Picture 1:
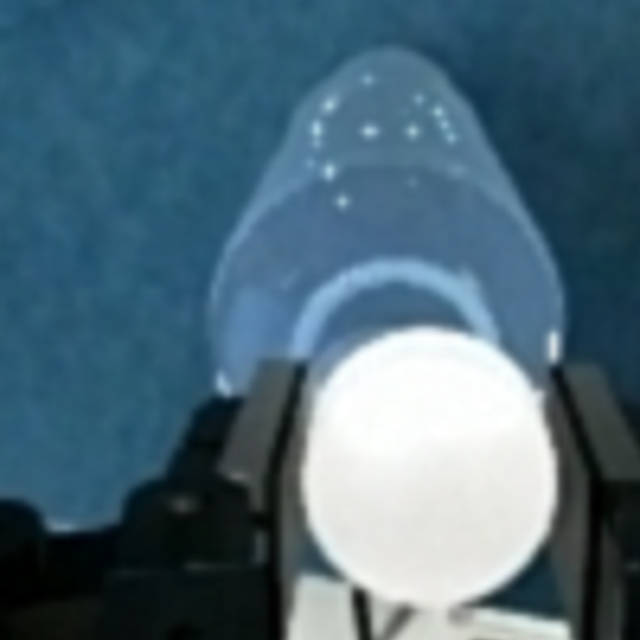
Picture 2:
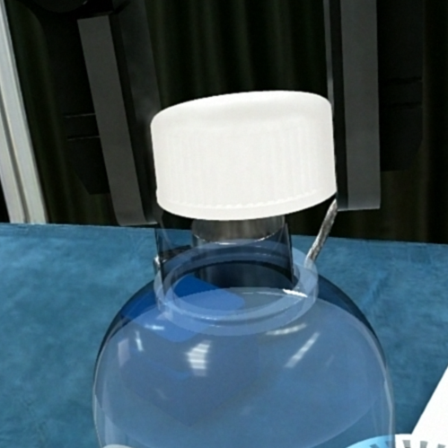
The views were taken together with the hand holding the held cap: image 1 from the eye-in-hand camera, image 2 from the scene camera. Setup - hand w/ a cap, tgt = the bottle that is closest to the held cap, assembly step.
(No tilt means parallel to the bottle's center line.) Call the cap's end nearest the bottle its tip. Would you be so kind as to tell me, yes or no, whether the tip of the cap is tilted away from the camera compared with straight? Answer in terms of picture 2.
No
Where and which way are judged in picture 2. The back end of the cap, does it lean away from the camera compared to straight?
Yes
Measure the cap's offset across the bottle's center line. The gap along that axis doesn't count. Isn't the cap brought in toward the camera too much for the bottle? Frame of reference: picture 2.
Yes
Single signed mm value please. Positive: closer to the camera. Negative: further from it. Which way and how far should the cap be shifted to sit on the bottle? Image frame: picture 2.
-5
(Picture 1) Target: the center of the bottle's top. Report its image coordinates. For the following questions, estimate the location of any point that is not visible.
(396, 364)
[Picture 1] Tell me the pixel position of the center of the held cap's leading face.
(427, 446)
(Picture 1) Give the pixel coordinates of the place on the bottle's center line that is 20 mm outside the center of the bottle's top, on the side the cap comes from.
(397, 418)
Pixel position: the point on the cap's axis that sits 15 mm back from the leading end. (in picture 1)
(430, 487)
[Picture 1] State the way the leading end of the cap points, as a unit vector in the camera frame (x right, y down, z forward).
[-0.02, -0.09, 1.00]
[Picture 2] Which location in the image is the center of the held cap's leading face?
(246, 190)
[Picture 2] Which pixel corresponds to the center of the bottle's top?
(234, 275)
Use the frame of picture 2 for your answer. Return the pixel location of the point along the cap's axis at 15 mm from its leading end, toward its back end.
(239, 107)
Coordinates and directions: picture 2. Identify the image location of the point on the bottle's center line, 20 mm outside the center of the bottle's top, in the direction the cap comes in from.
(225, 179)
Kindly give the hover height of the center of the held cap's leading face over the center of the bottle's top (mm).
19 mm
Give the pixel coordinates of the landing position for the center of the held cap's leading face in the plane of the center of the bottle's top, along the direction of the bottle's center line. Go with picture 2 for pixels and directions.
(254, 285)
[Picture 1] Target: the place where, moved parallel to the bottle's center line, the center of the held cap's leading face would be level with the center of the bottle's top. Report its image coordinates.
(422, 391)
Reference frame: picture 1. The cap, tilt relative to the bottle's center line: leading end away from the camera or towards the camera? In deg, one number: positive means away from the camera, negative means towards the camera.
+6
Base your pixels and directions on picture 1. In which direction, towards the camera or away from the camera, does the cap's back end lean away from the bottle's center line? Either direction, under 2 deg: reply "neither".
Towards
